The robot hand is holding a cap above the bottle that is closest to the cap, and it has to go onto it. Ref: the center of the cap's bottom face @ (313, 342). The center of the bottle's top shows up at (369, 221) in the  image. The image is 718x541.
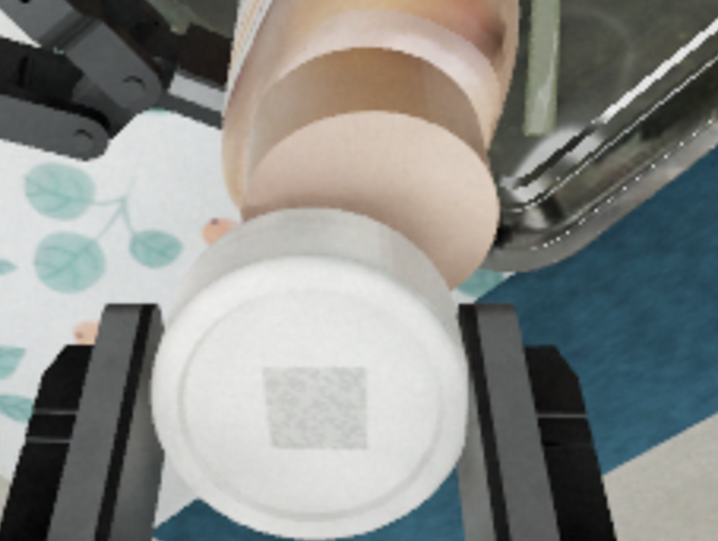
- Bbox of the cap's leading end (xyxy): [169, 207, 459, 466]
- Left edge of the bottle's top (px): (240, 224)
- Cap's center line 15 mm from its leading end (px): (310, 397)
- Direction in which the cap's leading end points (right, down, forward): [0.06, -0.33, 0.94]
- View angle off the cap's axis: 28°
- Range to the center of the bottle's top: 14.4 cm
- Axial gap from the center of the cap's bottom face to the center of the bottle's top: 11.2 mm
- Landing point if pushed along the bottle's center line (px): (313, 289)
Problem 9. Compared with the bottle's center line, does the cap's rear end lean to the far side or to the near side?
Near side
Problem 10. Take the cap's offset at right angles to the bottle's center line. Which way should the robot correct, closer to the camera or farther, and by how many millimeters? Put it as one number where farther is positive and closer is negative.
-12.9 mm
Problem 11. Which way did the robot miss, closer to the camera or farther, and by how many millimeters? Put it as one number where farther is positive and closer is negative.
+12.9 mm
